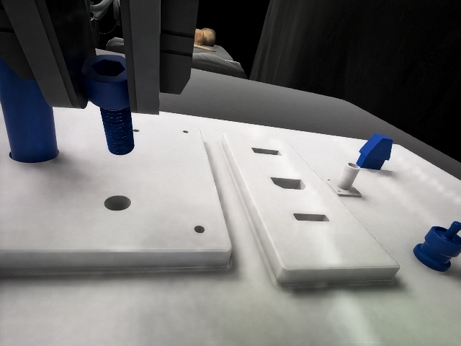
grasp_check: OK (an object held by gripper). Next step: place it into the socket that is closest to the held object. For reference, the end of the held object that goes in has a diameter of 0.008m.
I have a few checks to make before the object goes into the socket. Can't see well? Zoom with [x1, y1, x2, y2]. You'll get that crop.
[0, 30, 250, 280]
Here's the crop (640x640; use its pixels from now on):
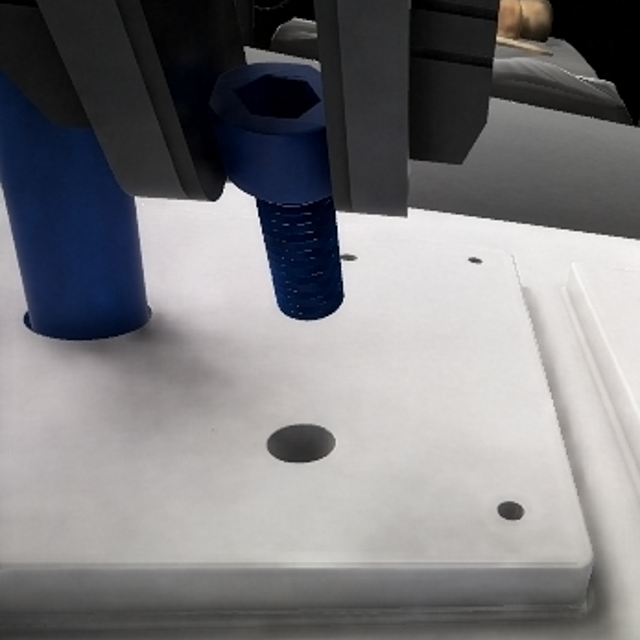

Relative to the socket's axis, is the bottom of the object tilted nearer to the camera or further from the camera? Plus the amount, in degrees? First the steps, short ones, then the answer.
If it were straight, the object would be seen about 64° from end-on
It's seen about 43° from end-on
Its top leans 64 - 43 = 21° nearer to the camera, so its bottom points further from the camera
Answer: 21° further

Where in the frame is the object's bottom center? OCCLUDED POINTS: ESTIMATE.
[310, 298]

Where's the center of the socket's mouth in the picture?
[302, 442]

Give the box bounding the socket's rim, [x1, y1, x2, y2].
[267, 424, 335, 462]

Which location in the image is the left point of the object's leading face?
[276, 299]

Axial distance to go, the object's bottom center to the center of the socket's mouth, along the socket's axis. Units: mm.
23.0 mm

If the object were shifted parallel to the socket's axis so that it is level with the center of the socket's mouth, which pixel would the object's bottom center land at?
[309, 442]

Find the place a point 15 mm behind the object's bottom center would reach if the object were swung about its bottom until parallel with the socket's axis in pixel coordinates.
[312, 182]

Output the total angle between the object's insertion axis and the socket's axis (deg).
22

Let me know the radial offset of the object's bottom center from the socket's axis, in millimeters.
1.0
